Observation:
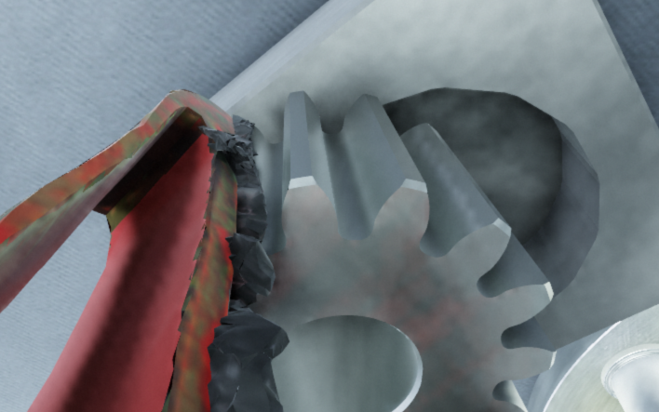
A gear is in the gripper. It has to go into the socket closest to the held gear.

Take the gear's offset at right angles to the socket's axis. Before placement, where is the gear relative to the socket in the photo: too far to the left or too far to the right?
It's too far to the left.
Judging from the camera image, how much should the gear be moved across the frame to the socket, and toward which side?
17.0 mm toward the right
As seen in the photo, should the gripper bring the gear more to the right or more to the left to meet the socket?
It should bring it more to the right.
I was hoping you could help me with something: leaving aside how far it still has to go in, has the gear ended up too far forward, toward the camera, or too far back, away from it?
forward
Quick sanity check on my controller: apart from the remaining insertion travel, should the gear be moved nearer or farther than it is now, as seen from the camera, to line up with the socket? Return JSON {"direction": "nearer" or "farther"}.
{"direction": "farther"}
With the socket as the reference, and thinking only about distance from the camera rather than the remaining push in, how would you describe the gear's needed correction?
Further from the camera
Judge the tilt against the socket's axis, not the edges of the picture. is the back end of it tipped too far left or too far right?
right
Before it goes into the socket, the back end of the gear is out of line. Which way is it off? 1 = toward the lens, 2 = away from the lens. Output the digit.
1
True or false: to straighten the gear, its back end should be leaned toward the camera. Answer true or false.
false
